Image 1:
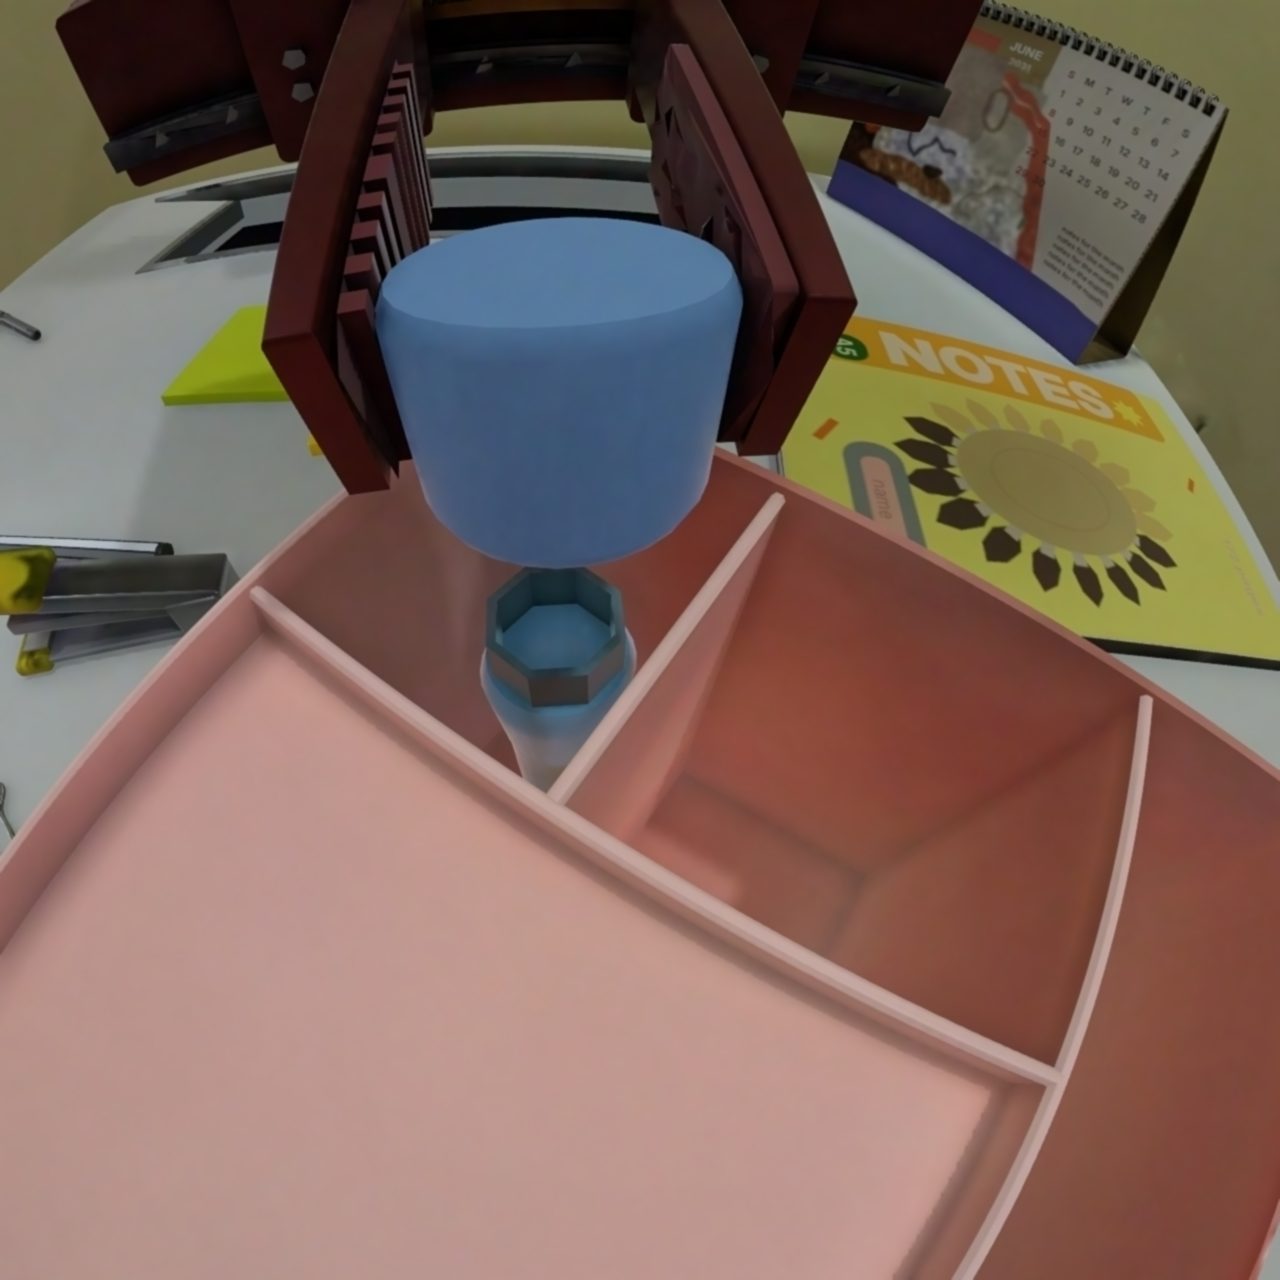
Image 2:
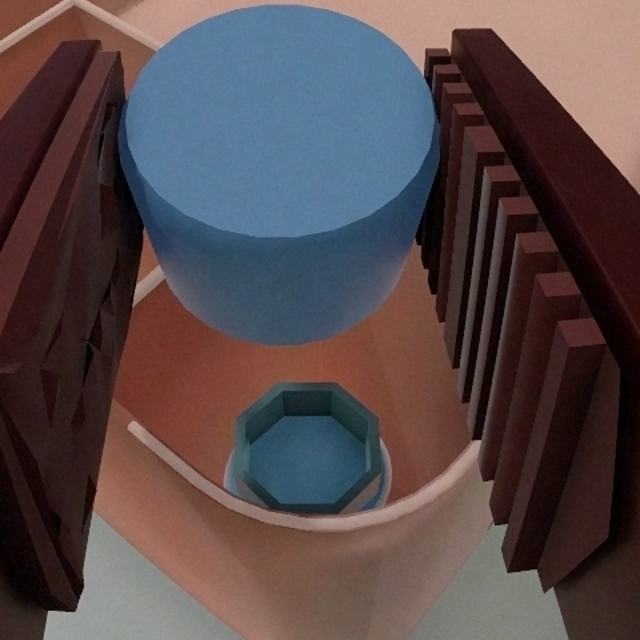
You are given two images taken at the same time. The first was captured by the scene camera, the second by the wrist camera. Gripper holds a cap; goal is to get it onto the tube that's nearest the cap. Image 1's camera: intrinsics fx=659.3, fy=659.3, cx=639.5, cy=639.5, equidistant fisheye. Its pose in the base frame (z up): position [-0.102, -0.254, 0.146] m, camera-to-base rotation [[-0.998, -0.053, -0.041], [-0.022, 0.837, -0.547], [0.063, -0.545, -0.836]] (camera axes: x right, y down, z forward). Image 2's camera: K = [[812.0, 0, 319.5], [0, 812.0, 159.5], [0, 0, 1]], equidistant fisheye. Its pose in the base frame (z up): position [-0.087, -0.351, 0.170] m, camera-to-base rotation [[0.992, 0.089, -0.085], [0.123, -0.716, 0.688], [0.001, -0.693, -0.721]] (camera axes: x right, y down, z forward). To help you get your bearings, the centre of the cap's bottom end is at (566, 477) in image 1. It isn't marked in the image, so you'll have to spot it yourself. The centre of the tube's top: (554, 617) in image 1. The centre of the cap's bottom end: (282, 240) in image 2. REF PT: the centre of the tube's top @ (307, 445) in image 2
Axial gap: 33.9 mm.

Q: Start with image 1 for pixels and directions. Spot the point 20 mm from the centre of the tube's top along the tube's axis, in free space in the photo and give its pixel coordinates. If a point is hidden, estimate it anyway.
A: (547, 518)
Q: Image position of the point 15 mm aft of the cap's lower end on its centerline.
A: (559, 329)
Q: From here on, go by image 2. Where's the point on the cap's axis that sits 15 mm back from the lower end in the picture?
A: (280, 151)
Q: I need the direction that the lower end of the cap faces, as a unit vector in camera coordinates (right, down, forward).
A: [-0.02, 0.62, 0.79]
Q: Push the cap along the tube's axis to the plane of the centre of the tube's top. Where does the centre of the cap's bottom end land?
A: (291, 391)
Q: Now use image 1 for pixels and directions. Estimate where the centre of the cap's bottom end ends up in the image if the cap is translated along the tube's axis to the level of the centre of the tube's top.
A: (572, 666)
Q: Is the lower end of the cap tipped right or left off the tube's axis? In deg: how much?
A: 1 degree right
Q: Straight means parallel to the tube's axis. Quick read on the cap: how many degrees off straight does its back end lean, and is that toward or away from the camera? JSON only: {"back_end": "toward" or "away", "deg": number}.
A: {"back_end": "away", "deg": 6}
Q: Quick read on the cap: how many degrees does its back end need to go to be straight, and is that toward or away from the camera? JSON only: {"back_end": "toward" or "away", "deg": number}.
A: {"back_end": "toward", "deg": 6}
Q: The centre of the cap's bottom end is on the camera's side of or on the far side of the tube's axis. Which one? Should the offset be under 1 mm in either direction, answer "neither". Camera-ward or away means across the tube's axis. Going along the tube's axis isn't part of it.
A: camera's side
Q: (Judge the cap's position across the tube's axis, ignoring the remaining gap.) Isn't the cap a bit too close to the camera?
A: Yes
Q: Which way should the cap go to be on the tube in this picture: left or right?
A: left
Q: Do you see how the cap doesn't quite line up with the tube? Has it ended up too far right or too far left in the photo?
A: It's ended up too far right.
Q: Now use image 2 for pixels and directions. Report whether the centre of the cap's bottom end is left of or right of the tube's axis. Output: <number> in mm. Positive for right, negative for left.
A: -2
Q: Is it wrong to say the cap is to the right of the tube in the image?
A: Yes
